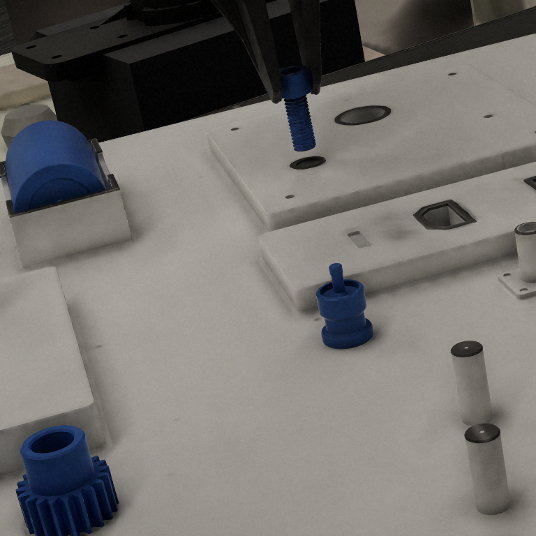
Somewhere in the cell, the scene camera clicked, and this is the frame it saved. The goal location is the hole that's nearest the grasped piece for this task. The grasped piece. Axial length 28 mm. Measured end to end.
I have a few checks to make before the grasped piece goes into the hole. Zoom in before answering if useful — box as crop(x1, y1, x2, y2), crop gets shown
crop(250, 60, 380, 190)
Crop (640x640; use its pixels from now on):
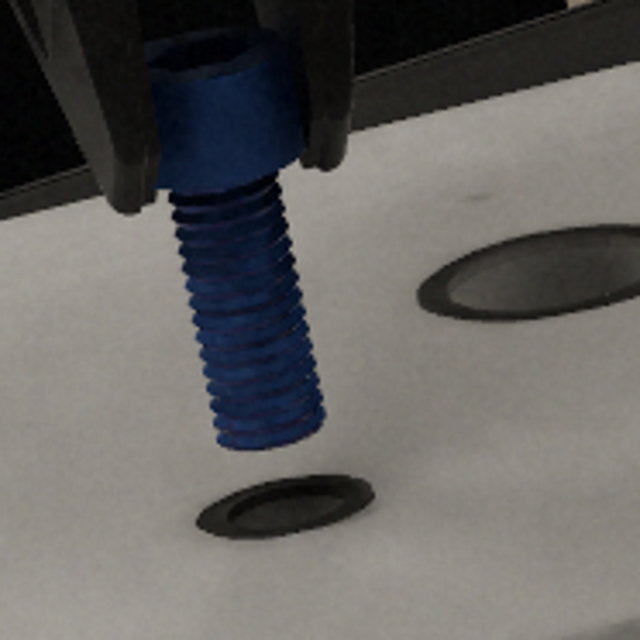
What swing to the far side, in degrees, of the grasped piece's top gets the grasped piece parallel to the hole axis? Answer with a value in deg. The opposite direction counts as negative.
1
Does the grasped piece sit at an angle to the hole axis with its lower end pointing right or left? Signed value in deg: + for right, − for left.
-1
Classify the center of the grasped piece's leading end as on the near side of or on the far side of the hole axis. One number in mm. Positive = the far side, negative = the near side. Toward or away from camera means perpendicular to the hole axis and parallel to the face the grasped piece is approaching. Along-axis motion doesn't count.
-2
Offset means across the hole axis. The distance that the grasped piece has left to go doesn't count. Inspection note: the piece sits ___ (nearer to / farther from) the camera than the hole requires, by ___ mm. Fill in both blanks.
Nearer to, 2 mm
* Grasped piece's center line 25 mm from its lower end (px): (216, 100)
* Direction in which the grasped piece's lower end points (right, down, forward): [0.17, 0.90, 0.40]
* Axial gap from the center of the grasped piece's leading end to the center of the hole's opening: 6 mm
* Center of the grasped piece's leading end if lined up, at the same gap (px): (270, 425)
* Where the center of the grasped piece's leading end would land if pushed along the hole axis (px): (287, 514)
